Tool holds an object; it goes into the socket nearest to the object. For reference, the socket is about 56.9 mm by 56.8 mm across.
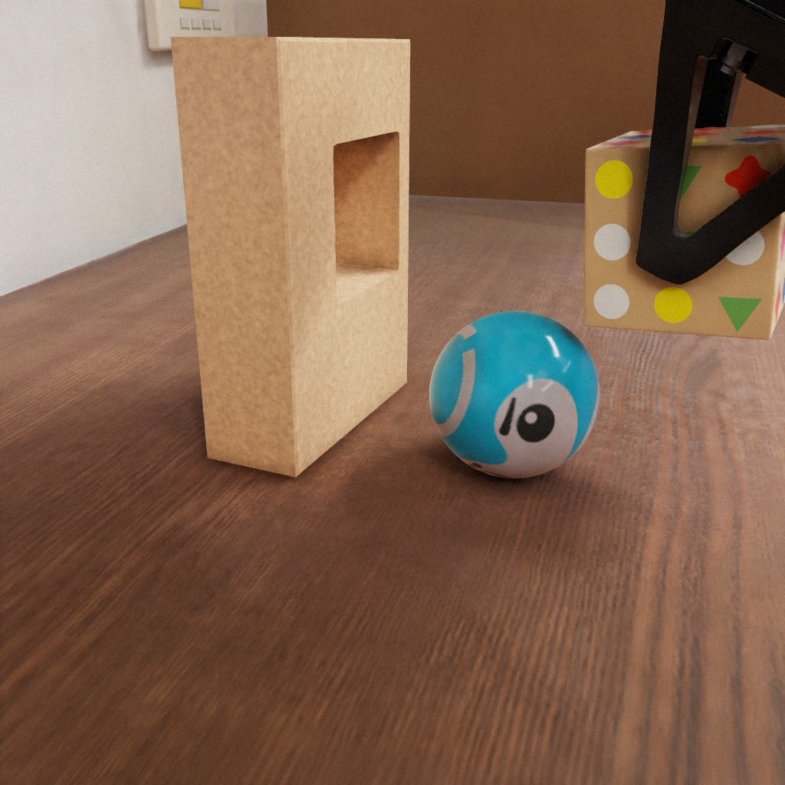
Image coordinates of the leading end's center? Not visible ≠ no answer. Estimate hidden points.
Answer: (605, 224)
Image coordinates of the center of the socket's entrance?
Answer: (369, 214)
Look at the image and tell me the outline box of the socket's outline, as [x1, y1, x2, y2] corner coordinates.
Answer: [332, 130, 399, 306]
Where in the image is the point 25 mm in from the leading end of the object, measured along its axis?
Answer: (683, 225)
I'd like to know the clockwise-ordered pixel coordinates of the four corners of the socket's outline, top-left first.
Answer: (332, 144), (399, 130), (398, 271), (336, 306)
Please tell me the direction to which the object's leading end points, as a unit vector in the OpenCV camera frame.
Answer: [-0.88, -0.10, 0.47]
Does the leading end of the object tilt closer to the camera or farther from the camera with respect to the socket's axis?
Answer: farther
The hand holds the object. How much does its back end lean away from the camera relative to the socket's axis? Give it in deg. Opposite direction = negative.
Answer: -5
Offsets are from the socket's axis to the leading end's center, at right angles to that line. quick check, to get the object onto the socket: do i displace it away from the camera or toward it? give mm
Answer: away from the camera, 4.1 mm
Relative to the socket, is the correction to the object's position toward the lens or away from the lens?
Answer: Away from the lens
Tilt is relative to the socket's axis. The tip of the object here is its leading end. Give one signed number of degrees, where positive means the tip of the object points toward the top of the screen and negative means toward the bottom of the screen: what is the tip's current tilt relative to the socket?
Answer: -4
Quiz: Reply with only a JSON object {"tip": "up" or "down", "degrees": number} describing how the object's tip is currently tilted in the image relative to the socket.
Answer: {"tip": "down", "degrees": 4}
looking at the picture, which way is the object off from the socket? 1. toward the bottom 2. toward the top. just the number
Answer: 2
